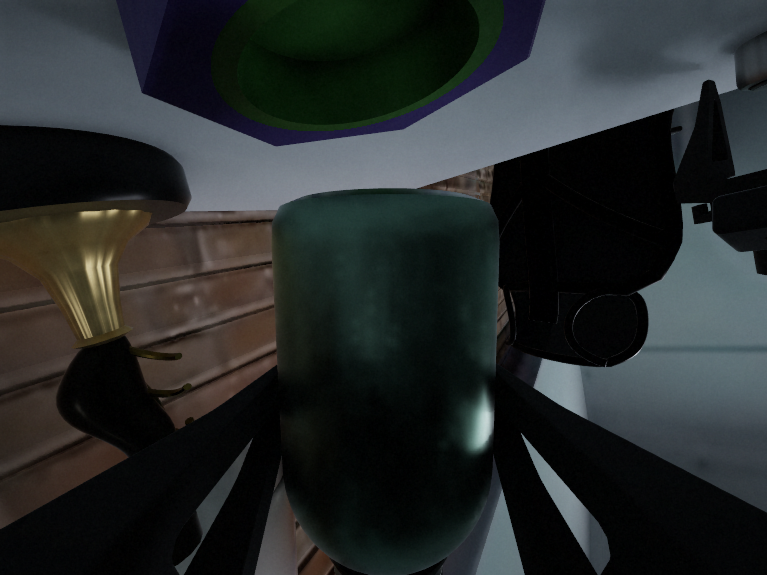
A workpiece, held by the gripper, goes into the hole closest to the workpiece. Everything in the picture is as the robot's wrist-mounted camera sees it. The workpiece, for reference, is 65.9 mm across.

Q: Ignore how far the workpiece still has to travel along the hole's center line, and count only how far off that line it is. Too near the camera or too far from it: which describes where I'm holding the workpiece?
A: Too near the camera.
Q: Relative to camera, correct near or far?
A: Far
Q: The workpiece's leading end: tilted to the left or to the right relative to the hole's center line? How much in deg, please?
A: right, 11°
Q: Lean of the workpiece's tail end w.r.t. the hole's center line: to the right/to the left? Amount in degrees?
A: left, 11°
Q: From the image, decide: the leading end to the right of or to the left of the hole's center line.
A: left
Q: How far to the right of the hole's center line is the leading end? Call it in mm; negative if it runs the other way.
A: -0.6
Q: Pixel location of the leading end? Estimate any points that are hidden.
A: [384, 203]
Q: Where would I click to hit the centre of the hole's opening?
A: [360, 74]
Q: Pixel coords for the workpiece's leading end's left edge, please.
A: [288, 205]
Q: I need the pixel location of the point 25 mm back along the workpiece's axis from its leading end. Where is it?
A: [385, 286]
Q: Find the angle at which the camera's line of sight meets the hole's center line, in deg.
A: 64°
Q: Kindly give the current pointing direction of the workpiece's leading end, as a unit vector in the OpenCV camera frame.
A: [-0.01, -0.99, -0.12]
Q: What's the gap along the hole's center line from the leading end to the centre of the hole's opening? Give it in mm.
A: 38.5 mm
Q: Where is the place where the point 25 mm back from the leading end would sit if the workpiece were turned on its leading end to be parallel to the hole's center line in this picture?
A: [401, 284]
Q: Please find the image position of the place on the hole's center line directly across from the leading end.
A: [387, 204]
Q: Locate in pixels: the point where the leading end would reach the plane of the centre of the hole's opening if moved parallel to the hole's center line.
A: [357, 69]
